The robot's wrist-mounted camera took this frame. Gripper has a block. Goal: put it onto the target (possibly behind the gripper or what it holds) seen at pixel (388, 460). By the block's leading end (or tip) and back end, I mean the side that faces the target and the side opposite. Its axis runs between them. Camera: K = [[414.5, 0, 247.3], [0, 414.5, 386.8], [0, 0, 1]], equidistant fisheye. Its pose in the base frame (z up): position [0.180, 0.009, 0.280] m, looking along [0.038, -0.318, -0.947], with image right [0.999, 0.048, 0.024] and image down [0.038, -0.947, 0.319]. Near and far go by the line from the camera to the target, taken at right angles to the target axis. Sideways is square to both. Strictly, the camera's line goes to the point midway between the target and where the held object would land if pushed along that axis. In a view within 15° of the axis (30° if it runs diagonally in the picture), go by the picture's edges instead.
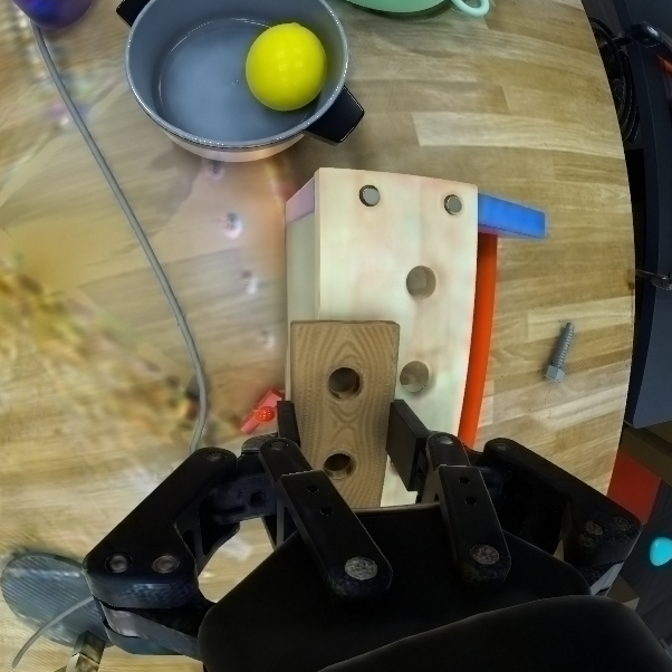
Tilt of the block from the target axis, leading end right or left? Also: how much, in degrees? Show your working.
Leading end at (339, 423)
10 mm back along its center line: (343, 433)
If it were straight, that would be at (344, 433)
The difference has a component of 1.7 px left
At about 2.53 px/mm, that's 1.7 / 2.53 = 0.7 mm
Its back end leans asin(0.7 / 10) = 4° that way, so its leading end points right
=> 4° right
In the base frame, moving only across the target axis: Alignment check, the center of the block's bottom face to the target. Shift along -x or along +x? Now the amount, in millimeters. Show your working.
Move right ≈ 9.5 mm, along [0.79, 0.61, 0.00]
Move farther from the camera ≈ 32.8 mm, along [0.61, -0.79, 0.00]
x: 9.5 × 0.79 + 32.8 × 0.61 = 27.5 mm
=> 27.5 mm +x
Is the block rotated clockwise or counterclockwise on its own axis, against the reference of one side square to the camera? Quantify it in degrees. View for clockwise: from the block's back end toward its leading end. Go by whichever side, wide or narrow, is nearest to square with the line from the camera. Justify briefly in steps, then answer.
Across its leading end, its midline runs from (289, 424) to (386, 422)
Square to the camera, that would run from (292, 440) to (385, 405)
So it's rolled about 22° clockwise
=> 22° clockwise
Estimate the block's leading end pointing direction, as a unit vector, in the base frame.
[0.07, 0.02, -1.00]
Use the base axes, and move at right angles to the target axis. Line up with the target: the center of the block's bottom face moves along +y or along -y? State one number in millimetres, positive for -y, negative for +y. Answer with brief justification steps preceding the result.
Move right ≈ 9.5 mm, along [0.79, 0.61, 0.00]
Move farther from the camera ≈ 32.8 mm, along [0.61, -0.79, 0.00]
y: 9.5 × 0.61 + 32.8 × -0.79 = -20.1 mm
=> 20.1
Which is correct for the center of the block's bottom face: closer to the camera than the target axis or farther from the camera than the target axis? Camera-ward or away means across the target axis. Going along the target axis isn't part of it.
closer
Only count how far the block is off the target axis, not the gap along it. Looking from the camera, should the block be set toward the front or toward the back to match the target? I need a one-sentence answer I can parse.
It should be set toward the back.
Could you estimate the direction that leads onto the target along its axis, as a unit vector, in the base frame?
[0.00, 0.00, -1.00]
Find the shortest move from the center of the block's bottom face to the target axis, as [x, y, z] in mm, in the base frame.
[27.5, -20.2, 0.0]
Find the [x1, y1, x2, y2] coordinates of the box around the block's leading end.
[287, 319, 395, 509]
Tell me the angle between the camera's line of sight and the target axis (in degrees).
35
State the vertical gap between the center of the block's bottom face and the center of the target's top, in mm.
4.6
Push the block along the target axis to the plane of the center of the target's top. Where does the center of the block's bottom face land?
(336, 419)
